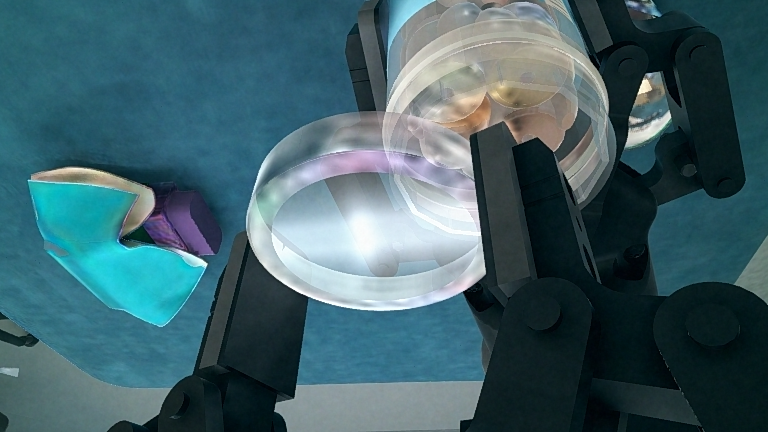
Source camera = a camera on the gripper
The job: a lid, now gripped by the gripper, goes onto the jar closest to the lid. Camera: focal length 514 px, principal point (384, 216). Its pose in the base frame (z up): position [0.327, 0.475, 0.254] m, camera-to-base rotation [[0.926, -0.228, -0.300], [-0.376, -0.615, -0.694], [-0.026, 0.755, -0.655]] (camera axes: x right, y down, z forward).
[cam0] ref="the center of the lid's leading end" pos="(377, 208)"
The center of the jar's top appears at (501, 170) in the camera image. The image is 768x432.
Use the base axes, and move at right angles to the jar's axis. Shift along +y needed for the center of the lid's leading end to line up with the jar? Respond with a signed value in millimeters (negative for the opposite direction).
-6
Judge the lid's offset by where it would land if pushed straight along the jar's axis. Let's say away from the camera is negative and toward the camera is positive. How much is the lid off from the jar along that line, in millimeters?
-1 mm
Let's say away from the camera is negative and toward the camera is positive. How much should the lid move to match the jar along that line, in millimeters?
+1 mm
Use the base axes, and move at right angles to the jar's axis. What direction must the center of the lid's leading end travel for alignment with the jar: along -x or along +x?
+x
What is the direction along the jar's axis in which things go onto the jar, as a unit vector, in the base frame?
[0.00, 0.00, -1.00]
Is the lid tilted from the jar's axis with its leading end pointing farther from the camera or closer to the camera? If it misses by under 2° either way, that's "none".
none
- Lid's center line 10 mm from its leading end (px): (375, 242)
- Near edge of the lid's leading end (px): (357, 111)
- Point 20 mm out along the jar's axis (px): (513, 237)
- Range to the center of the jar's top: 12.3 cm
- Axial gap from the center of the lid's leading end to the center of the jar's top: 8 mm
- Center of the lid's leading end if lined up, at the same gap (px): (506, 196)
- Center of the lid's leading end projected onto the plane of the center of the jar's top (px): (378, 183)
